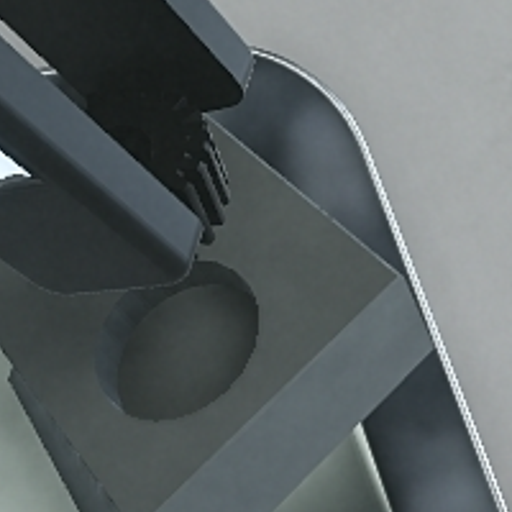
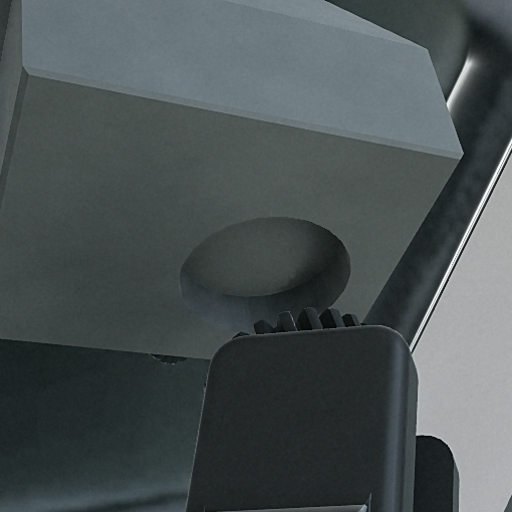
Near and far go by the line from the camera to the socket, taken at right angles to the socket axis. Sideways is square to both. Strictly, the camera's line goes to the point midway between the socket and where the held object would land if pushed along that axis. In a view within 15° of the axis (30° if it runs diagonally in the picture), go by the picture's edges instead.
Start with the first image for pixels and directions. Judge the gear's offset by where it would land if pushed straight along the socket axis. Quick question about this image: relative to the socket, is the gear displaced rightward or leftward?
It's displaced rightward.

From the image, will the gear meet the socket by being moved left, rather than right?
Yes

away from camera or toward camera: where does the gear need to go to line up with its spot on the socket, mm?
toward camera, 3 mm

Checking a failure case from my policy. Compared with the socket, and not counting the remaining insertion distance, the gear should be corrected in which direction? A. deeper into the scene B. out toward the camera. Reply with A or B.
B

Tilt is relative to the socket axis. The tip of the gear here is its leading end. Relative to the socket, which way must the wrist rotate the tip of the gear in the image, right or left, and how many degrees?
Right, 5 degrees

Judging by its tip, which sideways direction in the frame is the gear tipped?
Left

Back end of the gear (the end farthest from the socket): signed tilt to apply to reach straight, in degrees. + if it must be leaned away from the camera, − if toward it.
6°

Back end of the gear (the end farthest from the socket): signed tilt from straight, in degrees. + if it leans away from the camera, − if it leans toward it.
-6°

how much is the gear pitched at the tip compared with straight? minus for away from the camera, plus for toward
-6°
